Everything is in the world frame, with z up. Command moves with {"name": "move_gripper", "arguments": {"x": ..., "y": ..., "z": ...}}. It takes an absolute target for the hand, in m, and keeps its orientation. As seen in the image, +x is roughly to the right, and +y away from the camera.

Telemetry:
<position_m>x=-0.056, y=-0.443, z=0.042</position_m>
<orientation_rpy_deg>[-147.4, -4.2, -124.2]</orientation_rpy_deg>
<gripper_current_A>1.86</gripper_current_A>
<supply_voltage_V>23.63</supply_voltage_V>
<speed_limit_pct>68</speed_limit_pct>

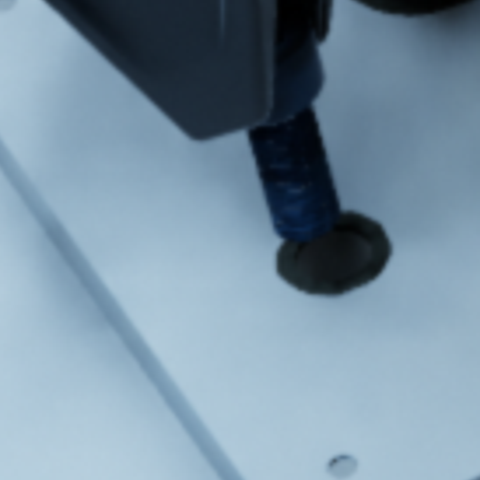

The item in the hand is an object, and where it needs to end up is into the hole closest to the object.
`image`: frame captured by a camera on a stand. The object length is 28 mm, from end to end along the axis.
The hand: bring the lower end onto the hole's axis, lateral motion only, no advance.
{"name": "move_gripper", "arguments": {"x": -0.054, "y": -0.443, "z": 0.042}}
